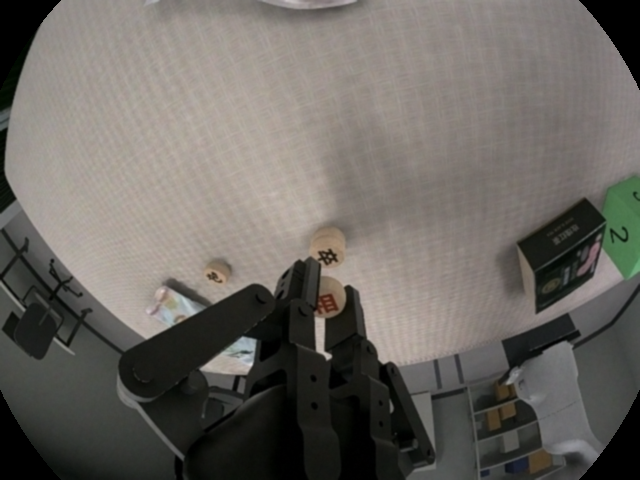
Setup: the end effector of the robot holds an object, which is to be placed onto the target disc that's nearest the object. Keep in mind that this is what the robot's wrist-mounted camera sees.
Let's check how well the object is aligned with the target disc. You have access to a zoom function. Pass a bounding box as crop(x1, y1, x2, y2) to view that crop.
crop(260, 220, 380, 340)
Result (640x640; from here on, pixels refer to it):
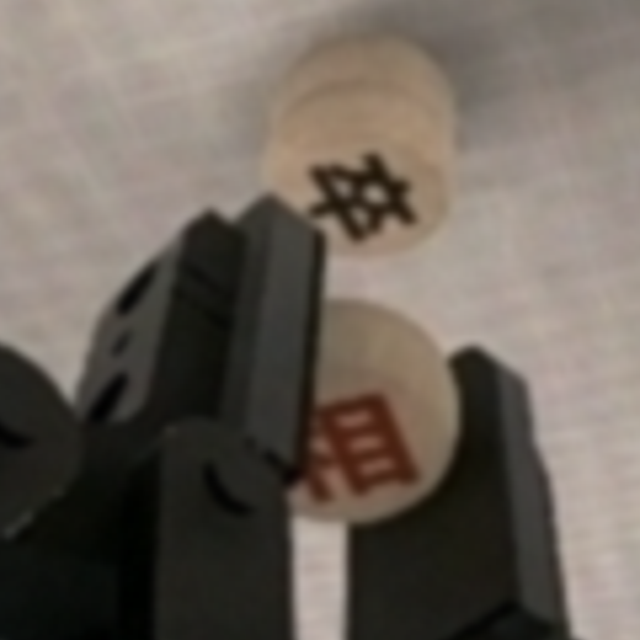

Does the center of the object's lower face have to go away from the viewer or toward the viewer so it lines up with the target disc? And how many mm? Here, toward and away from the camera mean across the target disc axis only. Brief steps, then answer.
Leading end at (339, 379), target disc at (358, 199)
Gap along the axis ≈ 31.6 mm
Pushed straight on, it lands at (356, 173)
Its miss has a component of 25.6 px toward the viewer
Scale that way ≈ 5.87 px/mm
Offset = 25.6 / 5.87 = 4.4 mm
Answer: Away, 4.4 mm

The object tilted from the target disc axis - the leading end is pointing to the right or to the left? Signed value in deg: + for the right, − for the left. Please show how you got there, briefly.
Leading end at (339, 379)
10 mm back along its center line: (335, 445)
If it were straight, that would be at (332, 457)
The difference has a component of 1.8 px to the right
At about 10.07 px/mm, that's 1.8 / 10.07 = 0.2 mm
Its rear end leans asin(0.2 / 10) = 1° that way, so its leading end points to the left
Answer: -1

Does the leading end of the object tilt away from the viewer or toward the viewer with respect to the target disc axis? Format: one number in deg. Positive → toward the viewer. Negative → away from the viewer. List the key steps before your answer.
Leading end at (339, 379)
10 mm back along its center line: (335, 445)
If it were straight, that would be at (332, 457)
The difference has a component of 10.4 px toward the viewer
At about 5.66 px/mm, that's 10.4 / 5.66 = 1.8 mm
Its rear end leans asin(1.8 / 10) = 10° that way, so its leading end points away from the viewer
Answer: -10
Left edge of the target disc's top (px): (265, 192)
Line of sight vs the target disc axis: 44°
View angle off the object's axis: 42°
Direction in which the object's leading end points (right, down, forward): [0.05, -0.49, 0.87]
